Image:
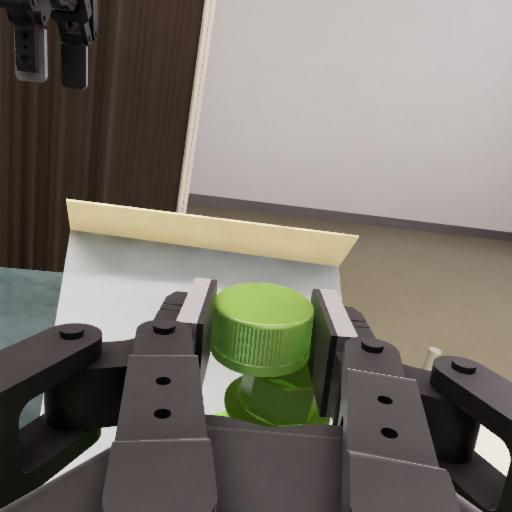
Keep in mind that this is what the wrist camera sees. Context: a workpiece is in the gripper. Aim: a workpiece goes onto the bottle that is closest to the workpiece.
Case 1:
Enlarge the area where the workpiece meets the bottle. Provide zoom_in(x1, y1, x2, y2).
zoom_in(150, 220, 380, 450)
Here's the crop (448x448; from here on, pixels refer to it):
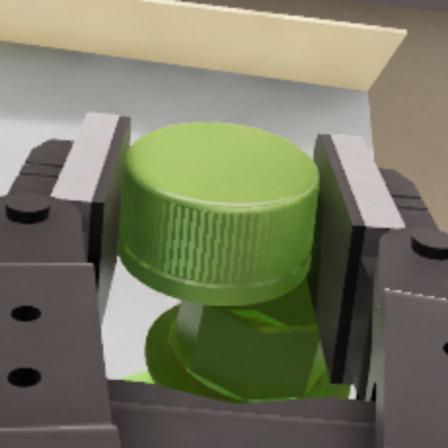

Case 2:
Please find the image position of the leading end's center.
[213, 250]

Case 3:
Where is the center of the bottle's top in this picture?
[266, 285]

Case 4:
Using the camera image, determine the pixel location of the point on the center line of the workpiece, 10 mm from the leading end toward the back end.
[219, 193]

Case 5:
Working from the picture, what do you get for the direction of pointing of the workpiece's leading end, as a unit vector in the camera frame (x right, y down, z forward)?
[-0.08, 0.93, 0.35]

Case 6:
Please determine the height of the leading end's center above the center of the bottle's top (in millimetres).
3

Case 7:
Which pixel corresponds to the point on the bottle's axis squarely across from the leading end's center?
[271, 267]

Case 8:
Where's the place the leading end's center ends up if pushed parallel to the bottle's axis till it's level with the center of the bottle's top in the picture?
[209, 268]

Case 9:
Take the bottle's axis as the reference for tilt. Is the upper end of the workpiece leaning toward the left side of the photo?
Yes

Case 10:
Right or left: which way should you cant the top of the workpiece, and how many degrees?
Right, 6 degrees

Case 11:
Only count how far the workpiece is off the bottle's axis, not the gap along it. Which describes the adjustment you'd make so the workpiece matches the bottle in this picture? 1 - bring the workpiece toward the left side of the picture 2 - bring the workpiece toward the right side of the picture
2

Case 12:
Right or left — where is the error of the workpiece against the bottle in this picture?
Left
